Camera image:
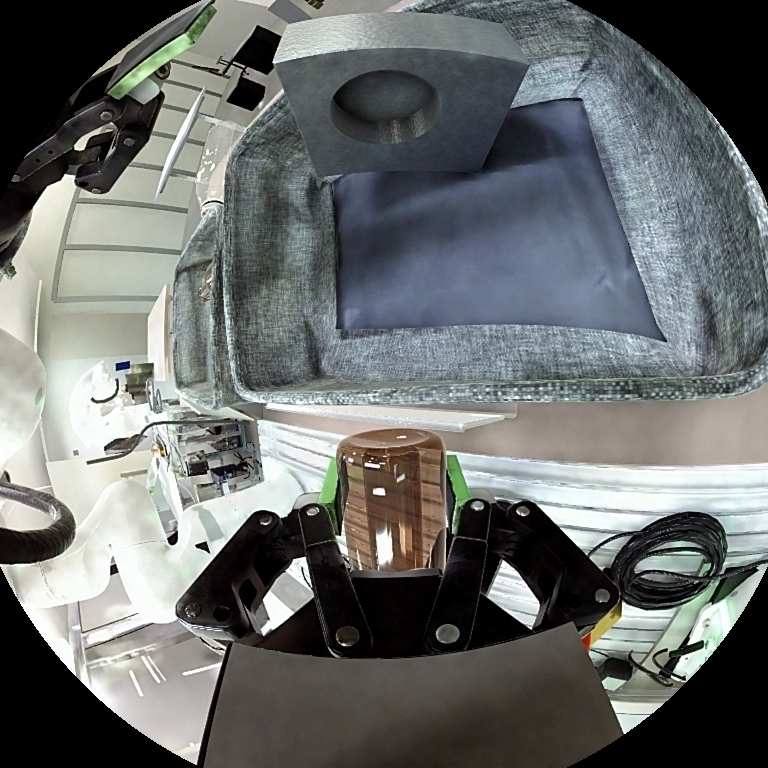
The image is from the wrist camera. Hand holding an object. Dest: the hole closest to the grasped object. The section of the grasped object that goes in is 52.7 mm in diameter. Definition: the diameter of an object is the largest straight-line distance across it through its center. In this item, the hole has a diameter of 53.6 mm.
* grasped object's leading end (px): x=389, y=436
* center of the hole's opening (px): x=385, y=110
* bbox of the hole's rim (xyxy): [329, 69, 441, 144]
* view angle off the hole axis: 40 deg
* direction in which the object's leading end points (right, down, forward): [-0.07, -1.00, -0.04]
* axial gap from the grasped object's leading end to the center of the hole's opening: 156.7 mm
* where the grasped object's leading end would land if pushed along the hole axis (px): x=373, y=148
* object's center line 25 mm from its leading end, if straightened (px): x=392, y=485

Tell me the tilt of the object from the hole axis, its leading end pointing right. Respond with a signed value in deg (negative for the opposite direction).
-1

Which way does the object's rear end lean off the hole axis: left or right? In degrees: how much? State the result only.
1 deg right

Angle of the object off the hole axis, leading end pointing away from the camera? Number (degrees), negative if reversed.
+1

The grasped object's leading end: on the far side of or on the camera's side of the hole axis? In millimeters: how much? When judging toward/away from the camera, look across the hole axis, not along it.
29.9 mm to the far side

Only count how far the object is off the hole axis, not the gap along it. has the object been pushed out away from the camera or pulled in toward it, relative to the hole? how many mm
pushed out away from the camera, 29.9 mm

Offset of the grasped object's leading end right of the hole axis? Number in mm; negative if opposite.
-8.0

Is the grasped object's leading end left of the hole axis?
yes
